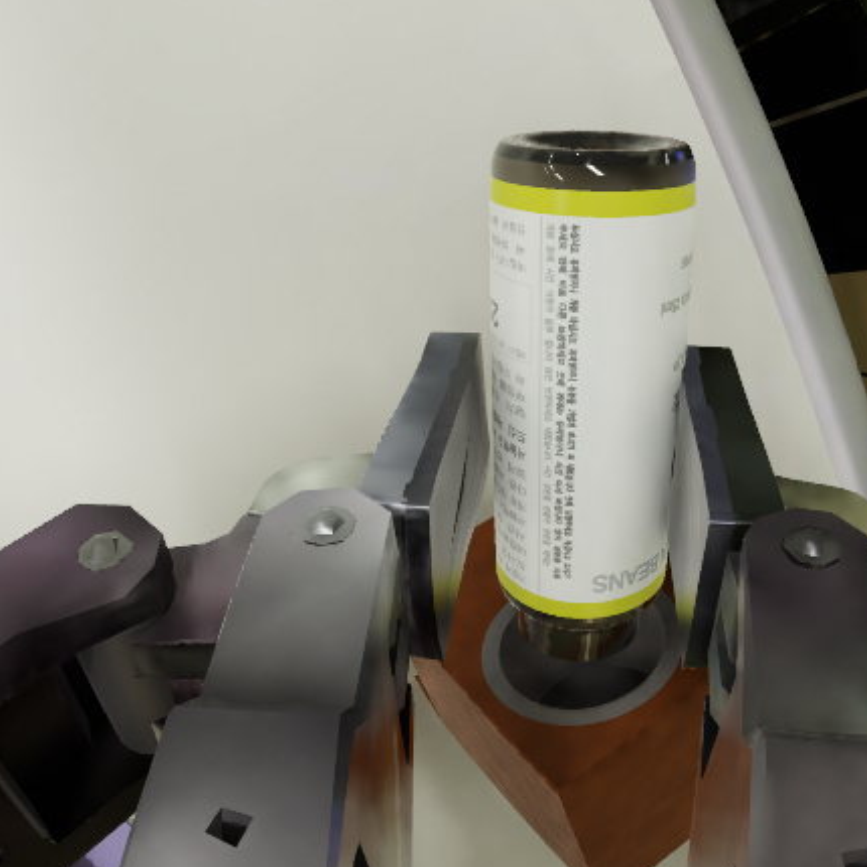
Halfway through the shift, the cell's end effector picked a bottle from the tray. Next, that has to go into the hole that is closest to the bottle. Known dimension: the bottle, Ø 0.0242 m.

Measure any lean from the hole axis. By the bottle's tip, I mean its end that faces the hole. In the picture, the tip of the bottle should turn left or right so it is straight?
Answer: right
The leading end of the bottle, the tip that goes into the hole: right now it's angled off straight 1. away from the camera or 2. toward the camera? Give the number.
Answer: 2
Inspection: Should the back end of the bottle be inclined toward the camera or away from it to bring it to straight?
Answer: The back end should be inclined 5.7° toward the camera.
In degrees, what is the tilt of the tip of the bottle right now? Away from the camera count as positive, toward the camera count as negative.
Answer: -5.7°
